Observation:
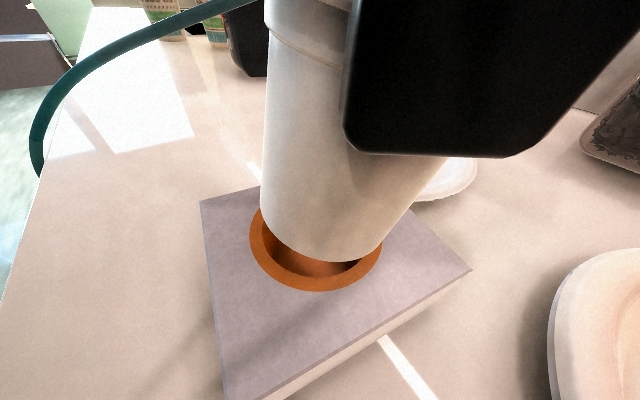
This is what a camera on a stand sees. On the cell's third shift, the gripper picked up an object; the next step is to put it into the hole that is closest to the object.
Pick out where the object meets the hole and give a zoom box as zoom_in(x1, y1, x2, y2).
zoom_in(180, 60, 520, 400)
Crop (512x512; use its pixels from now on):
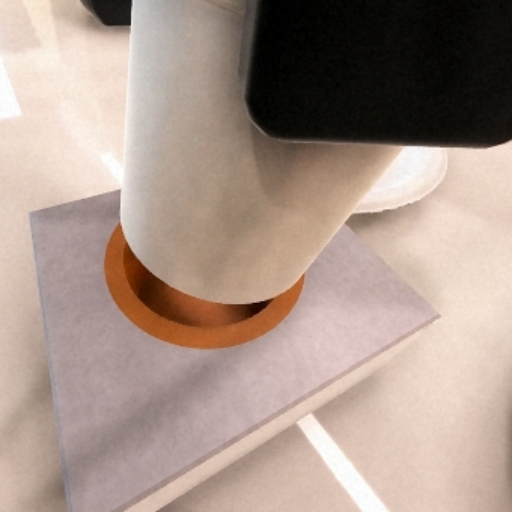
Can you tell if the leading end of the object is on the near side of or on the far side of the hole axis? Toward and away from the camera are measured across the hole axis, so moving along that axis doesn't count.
near side
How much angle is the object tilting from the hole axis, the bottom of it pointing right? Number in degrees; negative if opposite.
-11
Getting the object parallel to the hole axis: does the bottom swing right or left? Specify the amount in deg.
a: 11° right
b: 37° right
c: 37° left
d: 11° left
a
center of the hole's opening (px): (206, 249)
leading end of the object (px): (218, 219)
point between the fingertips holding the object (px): (304, 47)
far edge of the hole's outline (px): (211, 195)
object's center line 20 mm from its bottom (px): (250, 135)
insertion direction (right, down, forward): [-0.05, 0.71, 0.70]
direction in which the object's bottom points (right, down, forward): [-0.24, 0.69, 0.69]
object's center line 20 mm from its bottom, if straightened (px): (227, 132)
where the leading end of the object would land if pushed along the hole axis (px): (212, 274)
